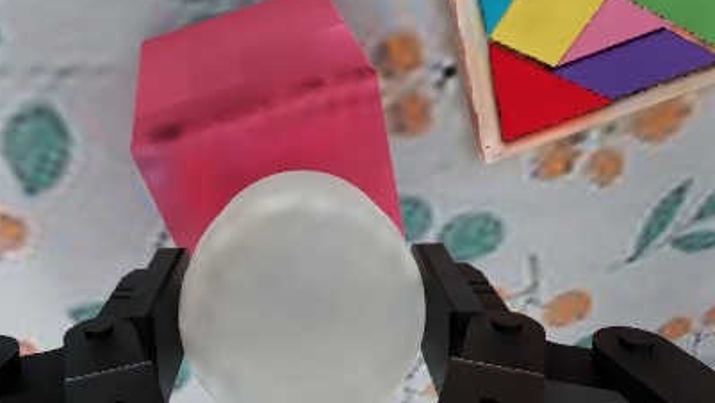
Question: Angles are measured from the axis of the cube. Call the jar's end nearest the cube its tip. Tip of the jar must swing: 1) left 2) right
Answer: 1
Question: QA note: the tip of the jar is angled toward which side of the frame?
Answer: Right
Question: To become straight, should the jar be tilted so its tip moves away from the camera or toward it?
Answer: It should be tilted so its tip moves toward the camera.
